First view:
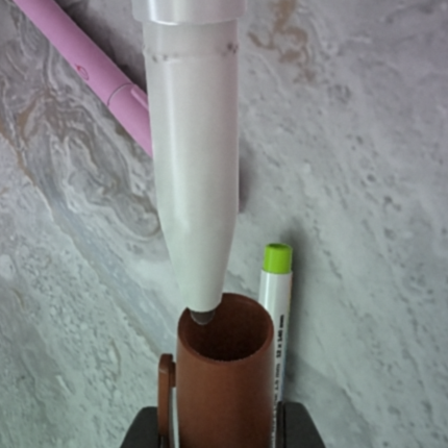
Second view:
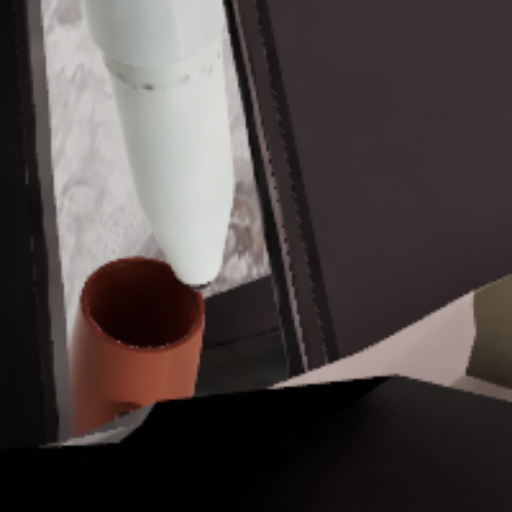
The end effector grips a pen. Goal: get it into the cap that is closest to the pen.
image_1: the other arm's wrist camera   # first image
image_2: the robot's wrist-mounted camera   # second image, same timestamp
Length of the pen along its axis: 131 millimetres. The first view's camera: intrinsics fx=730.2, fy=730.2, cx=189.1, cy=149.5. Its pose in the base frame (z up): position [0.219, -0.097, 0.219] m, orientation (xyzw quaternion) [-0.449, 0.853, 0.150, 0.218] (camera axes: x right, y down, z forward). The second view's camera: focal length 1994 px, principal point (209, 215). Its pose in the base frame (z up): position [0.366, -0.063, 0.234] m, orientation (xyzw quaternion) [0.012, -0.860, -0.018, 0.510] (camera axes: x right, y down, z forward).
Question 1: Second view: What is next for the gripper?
Swing the pen's back end 13 degrees right and 6 degrees away from the camera, pivoting on its leading end. Move the pen 4 mm left and 1 mm away from the camera. Then slide it straight in.
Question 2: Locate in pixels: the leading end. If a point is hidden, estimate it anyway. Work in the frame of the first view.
(203, 322)
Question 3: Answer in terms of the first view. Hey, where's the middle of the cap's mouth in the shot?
(225, 326)
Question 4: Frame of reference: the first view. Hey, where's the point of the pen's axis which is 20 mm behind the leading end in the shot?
(194, 138)
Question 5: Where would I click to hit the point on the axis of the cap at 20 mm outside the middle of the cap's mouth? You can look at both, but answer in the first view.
(226, 181)
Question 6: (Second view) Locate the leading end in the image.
(200, 286)
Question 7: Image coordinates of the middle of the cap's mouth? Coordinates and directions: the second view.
(142, 303)
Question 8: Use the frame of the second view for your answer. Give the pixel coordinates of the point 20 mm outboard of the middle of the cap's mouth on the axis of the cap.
(173, 137)
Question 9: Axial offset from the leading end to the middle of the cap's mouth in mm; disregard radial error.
5 mm
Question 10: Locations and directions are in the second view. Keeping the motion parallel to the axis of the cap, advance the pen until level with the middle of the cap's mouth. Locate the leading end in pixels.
(192, 323)
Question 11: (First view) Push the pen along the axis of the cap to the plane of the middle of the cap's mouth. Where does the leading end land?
(203, 354)
